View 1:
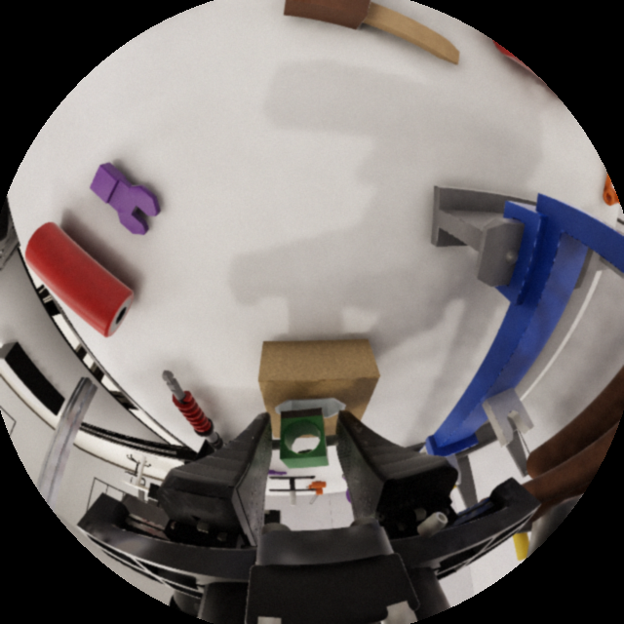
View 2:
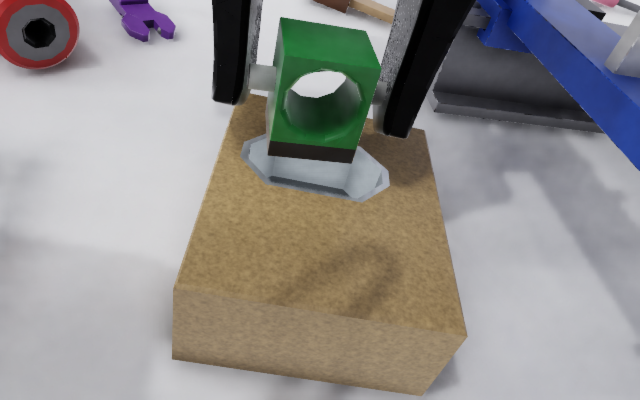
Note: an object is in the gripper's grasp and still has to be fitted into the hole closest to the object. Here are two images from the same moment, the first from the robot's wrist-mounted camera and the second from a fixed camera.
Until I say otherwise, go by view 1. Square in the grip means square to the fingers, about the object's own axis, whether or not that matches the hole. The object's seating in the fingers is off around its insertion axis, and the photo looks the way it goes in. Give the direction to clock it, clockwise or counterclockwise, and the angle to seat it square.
clockwise, 9°
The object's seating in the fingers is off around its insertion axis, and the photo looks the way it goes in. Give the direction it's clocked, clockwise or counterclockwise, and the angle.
counterclockwise, 9°
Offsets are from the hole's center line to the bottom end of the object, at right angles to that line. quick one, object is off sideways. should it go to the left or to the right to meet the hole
to the right
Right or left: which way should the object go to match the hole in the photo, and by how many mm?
Right, 4.0 mm
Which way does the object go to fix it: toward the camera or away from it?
Away from the camera, 2.5 mm.
